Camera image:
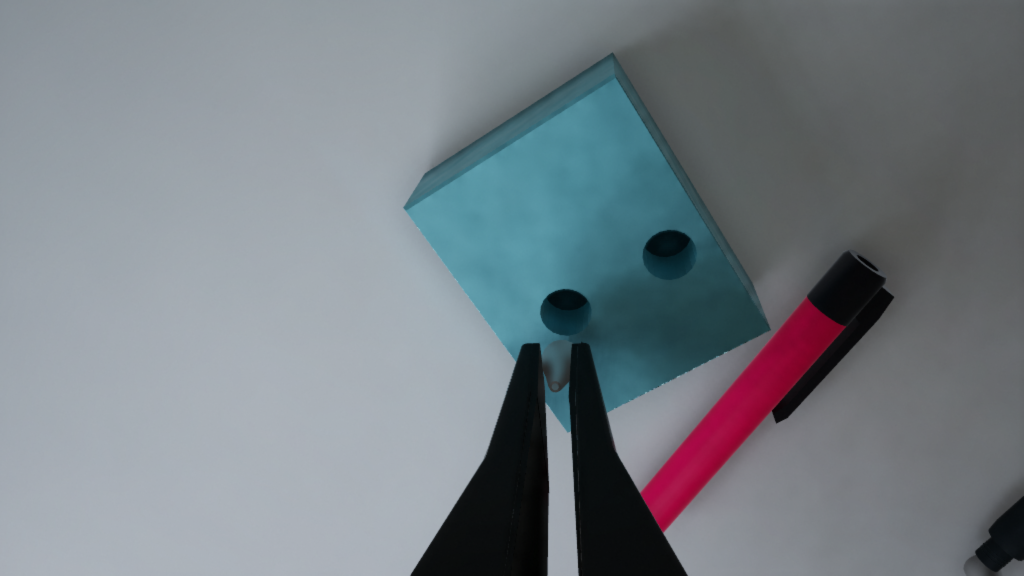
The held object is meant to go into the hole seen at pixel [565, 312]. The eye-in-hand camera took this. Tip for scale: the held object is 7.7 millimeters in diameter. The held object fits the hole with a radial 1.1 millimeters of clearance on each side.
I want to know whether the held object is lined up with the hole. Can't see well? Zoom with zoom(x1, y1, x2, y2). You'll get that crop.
zoom(430, 260, 680, 510)
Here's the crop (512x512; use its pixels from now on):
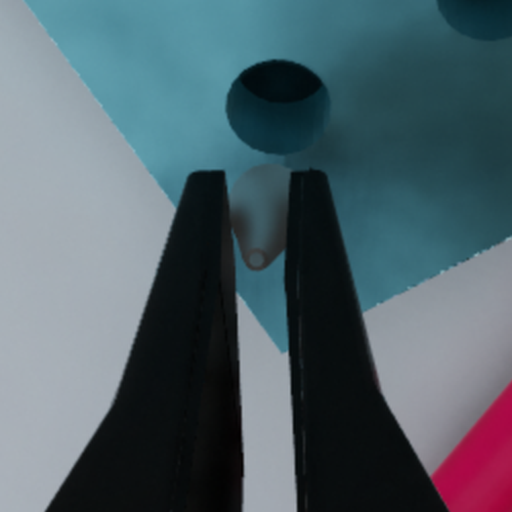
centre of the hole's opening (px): (278, 107)
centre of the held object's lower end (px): (270, 204)
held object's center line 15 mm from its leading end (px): (259, 246)
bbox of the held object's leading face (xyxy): [229, 163, 311, 244]
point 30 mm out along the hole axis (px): (264, 272)
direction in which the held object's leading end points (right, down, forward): [0.12, -0.16, 0.98]
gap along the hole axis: 4 mm
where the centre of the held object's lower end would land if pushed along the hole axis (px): (272, 183)
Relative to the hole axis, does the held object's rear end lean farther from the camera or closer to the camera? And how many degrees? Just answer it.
closer, 15°
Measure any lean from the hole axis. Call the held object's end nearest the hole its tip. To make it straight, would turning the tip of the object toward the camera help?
Yes
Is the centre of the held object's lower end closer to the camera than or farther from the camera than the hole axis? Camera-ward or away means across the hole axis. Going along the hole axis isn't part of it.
farther
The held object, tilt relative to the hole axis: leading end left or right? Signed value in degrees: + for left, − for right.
-3
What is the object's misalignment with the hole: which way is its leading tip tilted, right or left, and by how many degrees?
Right, 3 degrees
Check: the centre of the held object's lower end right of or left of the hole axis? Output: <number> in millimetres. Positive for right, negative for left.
0
